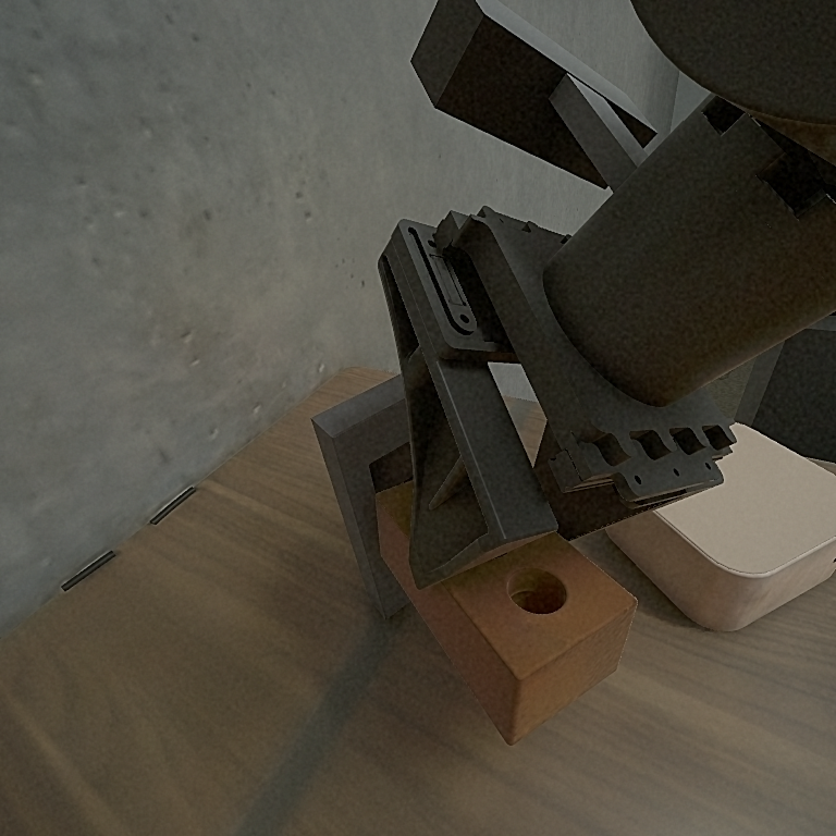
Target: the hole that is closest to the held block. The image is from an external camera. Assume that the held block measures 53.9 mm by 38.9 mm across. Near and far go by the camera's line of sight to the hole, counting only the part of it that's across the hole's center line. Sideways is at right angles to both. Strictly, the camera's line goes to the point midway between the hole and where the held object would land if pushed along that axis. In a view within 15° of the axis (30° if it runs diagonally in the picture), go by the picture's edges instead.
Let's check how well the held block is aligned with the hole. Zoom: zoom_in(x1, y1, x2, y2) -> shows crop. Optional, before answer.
zoom_in(160, 270, 610, 720)
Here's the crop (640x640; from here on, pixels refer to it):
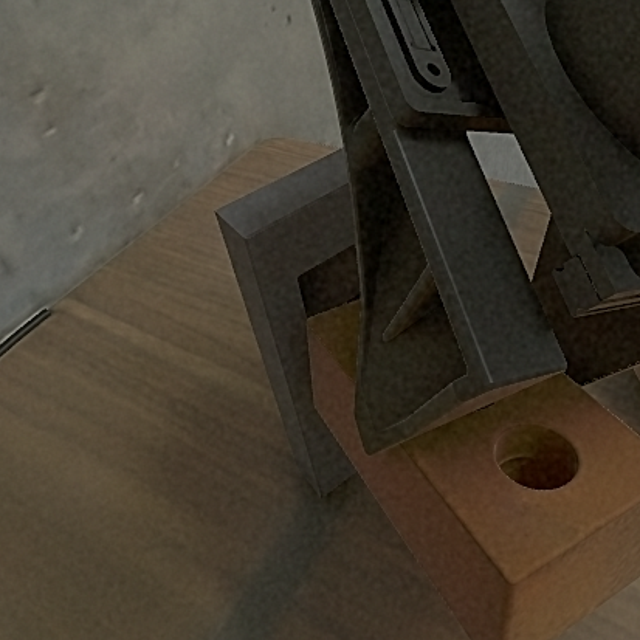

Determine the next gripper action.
Swing the held block's back end 5° toward the top of the picture and 7° to the far side, pivoting on its leading end. Roll it 8° counterclockwise, as seen from its back end. Move the held block 13.6 mm toward the top of the picture and 10.5 mm to the near side. Then slide it straight in.

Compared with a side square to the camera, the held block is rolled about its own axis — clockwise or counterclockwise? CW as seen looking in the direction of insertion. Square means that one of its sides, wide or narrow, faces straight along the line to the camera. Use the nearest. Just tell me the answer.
clockwise
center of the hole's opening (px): (369,281)
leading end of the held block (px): (376,336)
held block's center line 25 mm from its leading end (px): (414,378)
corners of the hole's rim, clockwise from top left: (296,276), (422,203), (429,284), (316,358)
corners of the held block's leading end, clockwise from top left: (304,317), (439,268), (436,351), (312,404)
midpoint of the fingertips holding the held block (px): (442,409)
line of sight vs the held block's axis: 48°

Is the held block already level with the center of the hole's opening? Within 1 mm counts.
no
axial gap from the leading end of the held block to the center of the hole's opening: 10.0 mm
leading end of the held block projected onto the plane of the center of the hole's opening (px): (359,321)
